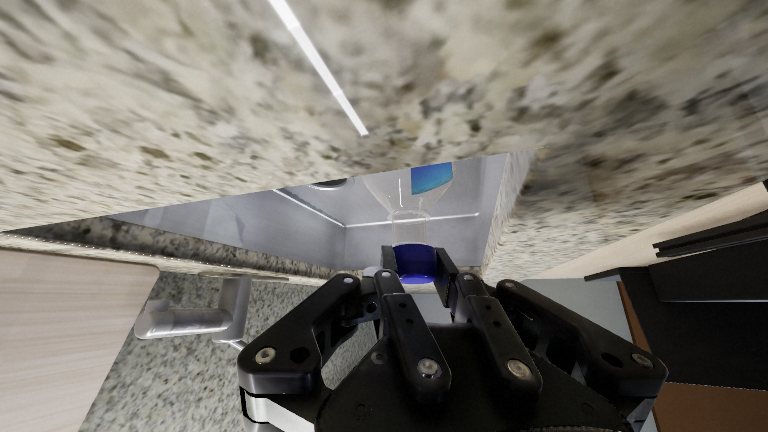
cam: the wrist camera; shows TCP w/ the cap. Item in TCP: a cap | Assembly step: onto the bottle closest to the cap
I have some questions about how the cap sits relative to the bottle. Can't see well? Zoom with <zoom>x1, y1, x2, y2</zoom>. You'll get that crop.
<zoom>350, 200, 450, 300</zoom>
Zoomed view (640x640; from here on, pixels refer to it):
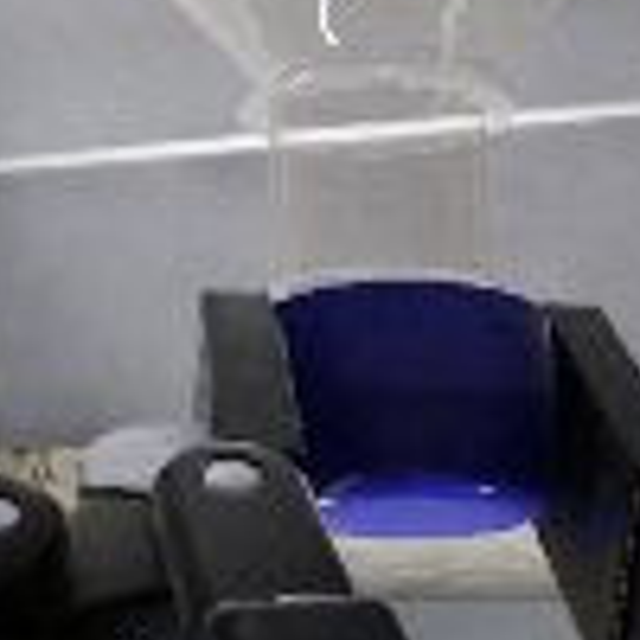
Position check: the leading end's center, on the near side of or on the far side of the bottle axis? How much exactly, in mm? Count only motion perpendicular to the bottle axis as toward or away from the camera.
Can't tell exactly from this view: probably between 24.0 mm to the near side and 9.0 mm to the near side. A closer look or another angle would help.
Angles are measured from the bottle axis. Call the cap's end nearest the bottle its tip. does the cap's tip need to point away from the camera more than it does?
no
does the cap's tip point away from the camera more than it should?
yes
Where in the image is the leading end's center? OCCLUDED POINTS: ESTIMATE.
(401, 323)
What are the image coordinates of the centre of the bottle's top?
(380, 292)
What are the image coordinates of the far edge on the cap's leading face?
(401, 362)
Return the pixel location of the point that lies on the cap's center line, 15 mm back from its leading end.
(405, 470)
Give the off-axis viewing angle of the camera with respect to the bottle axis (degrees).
78 degrees
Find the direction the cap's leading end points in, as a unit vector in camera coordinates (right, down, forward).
[0.02, -0.91, 0.41]
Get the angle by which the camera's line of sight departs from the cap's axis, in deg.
73 degrees
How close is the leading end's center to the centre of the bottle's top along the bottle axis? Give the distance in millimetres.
6.2 mm
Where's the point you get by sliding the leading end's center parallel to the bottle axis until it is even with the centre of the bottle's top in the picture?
(400, 264)
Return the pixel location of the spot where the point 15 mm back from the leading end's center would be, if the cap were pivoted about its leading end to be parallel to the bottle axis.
(405, 472)
